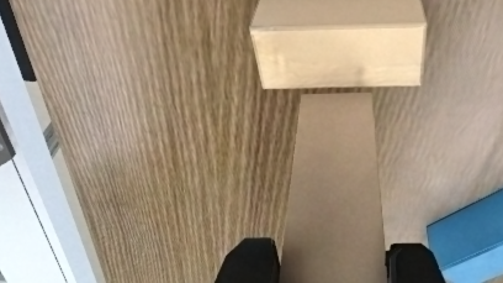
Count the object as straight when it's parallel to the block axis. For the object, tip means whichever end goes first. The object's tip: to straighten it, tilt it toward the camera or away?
Toward, by 10°.
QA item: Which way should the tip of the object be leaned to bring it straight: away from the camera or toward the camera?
The tip should be leaned 10° toward the camera.
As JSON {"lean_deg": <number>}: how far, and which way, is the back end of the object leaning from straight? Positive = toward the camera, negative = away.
{"lean_deg": 10}
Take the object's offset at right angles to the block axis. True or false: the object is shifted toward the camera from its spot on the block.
False
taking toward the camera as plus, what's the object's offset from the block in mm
-25.4 mm
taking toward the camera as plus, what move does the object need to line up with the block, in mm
+25.4 mm
